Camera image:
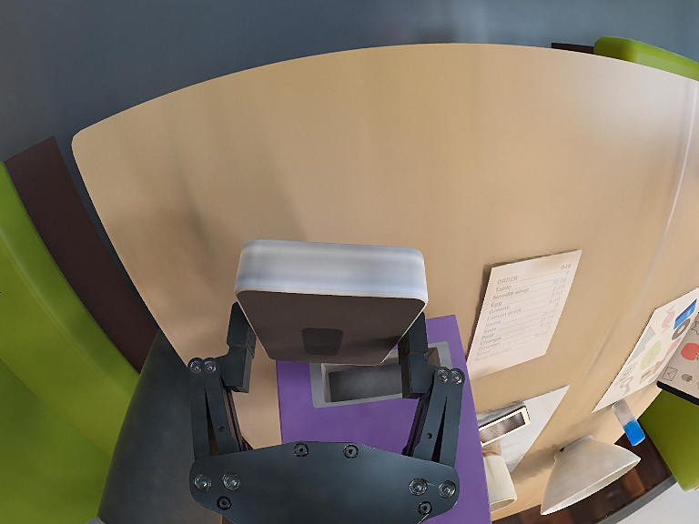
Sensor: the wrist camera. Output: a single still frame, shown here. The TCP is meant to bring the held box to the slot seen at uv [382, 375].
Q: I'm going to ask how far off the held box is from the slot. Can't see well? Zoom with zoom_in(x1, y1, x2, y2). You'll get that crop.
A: zoom_in(100, 130, 490, 520)
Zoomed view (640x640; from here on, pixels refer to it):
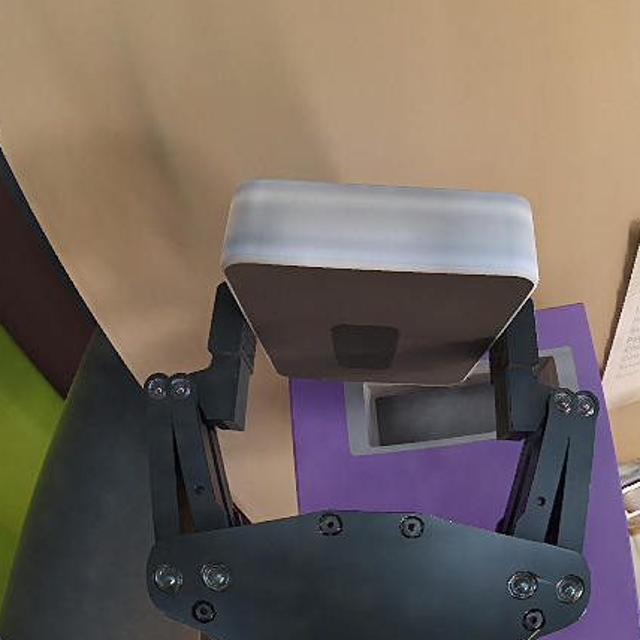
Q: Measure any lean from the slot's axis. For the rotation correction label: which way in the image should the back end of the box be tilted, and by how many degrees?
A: Left, 8°
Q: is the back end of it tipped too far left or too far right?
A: right
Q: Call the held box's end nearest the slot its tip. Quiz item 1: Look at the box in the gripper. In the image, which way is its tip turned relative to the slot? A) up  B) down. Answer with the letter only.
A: B
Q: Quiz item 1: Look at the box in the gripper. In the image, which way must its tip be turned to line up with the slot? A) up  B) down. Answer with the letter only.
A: A
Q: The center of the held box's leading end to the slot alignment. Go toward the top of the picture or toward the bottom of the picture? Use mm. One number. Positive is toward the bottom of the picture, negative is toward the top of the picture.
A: 14
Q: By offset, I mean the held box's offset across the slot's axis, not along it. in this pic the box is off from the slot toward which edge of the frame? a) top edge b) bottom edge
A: a
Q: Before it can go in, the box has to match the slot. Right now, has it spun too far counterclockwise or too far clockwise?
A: clockwise
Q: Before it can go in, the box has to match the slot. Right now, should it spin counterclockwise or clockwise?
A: counterclockwise
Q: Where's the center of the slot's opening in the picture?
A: x=464, y=402
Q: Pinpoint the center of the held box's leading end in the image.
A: x=370, y=357
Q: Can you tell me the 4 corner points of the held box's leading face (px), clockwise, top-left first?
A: x=289, y=327, x=453, y=335, x=454, y=385, x=285, y=378
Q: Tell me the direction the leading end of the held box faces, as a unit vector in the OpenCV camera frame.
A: [-0.09, 0.50, 0.86]
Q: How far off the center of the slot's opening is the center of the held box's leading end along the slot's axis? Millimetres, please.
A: Can't tell exactly from nearly end-on: roughly 0 to 9 mm. A look from the side would help.
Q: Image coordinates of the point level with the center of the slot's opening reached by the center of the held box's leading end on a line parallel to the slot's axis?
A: x=372, y=361
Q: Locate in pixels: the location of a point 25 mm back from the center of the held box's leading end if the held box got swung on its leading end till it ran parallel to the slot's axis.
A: x=359, y=337
